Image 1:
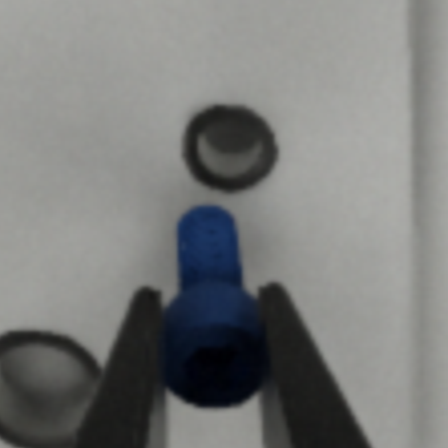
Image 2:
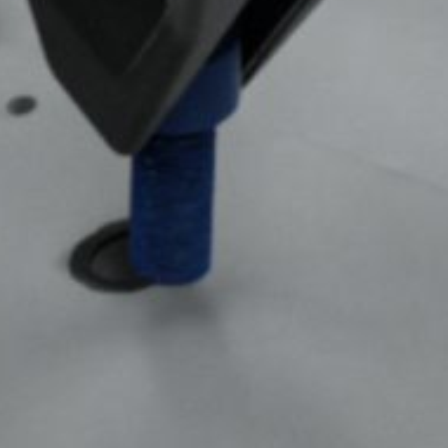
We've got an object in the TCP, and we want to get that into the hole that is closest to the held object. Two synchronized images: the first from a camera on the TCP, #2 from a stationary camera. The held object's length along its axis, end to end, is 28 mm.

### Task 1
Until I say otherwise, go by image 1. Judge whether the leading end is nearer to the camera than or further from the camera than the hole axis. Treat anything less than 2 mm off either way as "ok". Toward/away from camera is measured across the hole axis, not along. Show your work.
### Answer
Image 1: leading end at (206, 228), hole at (229, 149)
Image 2: leading end at (170, 261), hole at (132, 253)
Let g be the gap along the axis, d the offset away from image 1's camera, and s the offset to the right in image 1
s ≈ -1.3 mm
In image 1 it looks 11.0 mm out along the axis: 0.34 g + 0.94 d + 0.01 s = 11.0
In image 2 it looks -1.6 mm out along the axis: 0.82 g - 0.51 d + 0.26 s = -1.6
Solving: g = 4.7 mm, d = 10.0 mm
Answer: Further

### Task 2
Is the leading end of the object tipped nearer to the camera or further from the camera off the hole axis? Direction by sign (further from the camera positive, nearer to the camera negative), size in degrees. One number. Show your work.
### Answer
Leading end at (206, 228)
20 mm back along its center line: (209, 319)
If it were straight, that would be at (195, 296)
The difference has a component of 21.0 px further from the camera
At about 7.43 px/mm, that's 21.0 / 7.43 = 2.8 mm
Its back end leans asin(2.8 / 20) = 8° that way, so its leading end points nearer to the camera
Answer: -8

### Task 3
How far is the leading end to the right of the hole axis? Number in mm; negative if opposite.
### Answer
-1.3

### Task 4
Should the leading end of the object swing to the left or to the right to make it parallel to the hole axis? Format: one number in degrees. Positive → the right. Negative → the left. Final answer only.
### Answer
6

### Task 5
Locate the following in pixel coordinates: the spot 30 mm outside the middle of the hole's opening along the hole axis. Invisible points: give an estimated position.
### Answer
(215, 241)

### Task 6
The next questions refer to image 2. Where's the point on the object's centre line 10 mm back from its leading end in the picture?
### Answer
(168, 181)

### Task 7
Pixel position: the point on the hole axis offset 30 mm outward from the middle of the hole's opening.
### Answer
(75, 7)

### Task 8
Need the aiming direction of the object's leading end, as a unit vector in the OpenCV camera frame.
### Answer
[0.03, 0.79, 0.62]

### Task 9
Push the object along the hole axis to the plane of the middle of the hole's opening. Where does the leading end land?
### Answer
(178, 300)

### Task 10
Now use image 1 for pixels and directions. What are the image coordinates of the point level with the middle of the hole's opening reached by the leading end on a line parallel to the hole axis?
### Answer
(209, 214)

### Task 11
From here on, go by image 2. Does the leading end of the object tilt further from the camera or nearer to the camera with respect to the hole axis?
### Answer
Further

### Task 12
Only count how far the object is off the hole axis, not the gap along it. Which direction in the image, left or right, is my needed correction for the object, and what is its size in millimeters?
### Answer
Left, 3.4 mm
